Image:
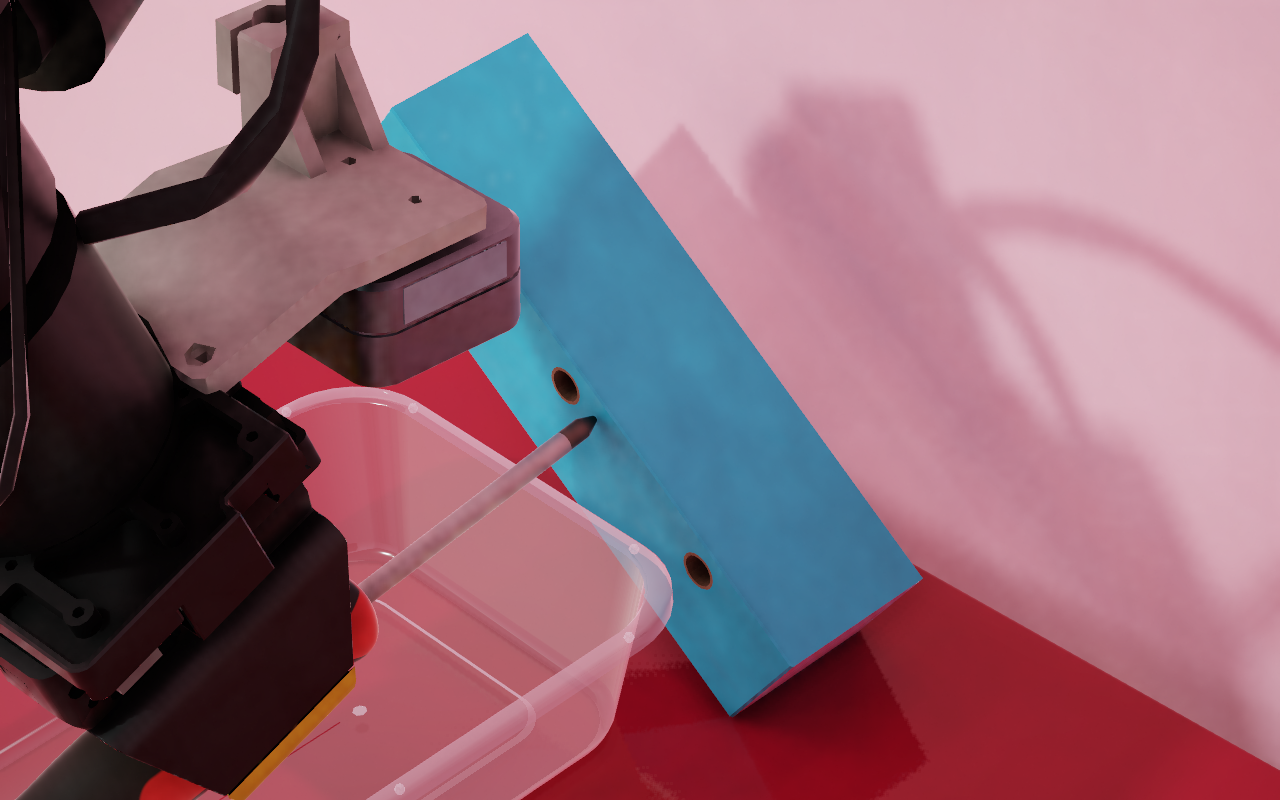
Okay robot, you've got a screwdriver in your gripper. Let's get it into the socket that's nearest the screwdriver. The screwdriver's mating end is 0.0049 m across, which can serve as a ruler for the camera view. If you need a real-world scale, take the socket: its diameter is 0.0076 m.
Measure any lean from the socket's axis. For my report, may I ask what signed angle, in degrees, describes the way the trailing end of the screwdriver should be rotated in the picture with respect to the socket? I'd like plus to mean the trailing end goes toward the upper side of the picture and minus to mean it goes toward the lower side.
+5°
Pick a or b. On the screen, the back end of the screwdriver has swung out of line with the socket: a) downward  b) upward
a
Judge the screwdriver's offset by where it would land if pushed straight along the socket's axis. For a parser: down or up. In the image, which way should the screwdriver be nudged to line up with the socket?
up
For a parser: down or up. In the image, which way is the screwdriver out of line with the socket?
down
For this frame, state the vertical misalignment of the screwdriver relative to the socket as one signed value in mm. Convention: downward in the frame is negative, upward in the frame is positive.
-9.2 mm
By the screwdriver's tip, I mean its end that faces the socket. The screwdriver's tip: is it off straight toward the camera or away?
Toward, by 5°.
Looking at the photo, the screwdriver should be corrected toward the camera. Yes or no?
No
